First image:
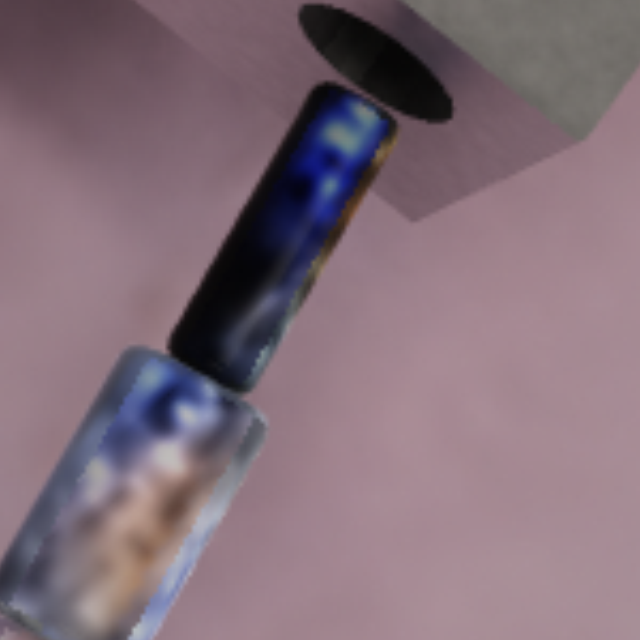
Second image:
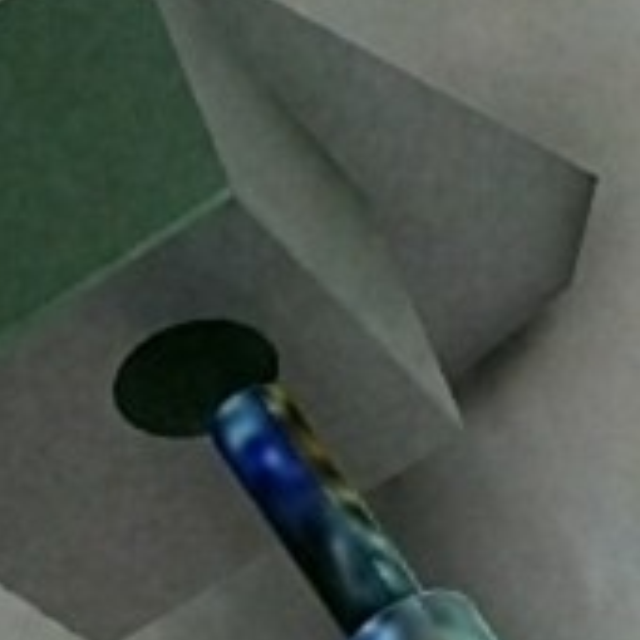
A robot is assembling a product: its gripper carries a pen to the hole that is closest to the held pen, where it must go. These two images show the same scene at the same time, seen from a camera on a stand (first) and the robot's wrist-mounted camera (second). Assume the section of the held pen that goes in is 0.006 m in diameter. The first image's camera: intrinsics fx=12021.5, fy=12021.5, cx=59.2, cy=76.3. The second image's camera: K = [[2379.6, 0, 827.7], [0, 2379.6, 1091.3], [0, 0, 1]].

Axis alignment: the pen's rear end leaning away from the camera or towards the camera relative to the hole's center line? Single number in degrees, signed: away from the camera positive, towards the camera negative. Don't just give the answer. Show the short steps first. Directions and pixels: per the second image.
If it were straight, the pen would be seen about 51° from end-on
It's seen about 61° from end-on
Its rear end leans 61 - 51 = 10° away from the camera, so its leading end points towards the camera
Final answer: 10
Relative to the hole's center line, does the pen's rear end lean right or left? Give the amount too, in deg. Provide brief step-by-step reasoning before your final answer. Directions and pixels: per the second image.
Leading end at (242, 407)
10 mm back along its center line: (322, 524)
If it were straight, that would be at (288, 524)
The difference has a component of 31.6 px right
At about 15.27 px/mm, that's 31.6 / 15.27 = 2.1 mm
Its rear end leans asin(2.1 / 10) = 12° that way, so its leading end points left
Final answer: Right, 12°
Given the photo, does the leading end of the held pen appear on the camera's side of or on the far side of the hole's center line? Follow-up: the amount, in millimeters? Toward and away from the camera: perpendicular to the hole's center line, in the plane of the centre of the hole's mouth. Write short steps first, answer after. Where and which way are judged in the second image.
The second image: leading end at (242, 407), hole at (197, 380)
The first image: leading end at (363, 99), hole at (375, 63)
Let g be the gap along the axis, d the offset away from the second image's camera, and s the offset to the right in the second image
s ≈ 2.1 mm
In the second image it looks 2.6 mm out along the axis: 0.77 g + 0.64 d - 0.01 s = 2.6
In the first image it looks 2.2 mm out along the axis: 0.95 g + 0.28 d + 0.15 s = 2.2
Solving: g = 1.2 mm, d = 2.6 mm
Final answer: Far side, 2.6 mm
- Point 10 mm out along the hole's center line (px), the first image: (281, 193)
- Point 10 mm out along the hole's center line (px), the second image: (242, 498)
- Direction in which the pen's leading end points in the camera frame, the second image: [-0.56, -0.81, 0.15]
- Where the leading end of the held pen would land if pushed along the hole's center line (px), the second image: (237, 394)
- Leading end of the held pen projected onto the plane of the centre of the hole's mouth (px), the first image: (373, 84)
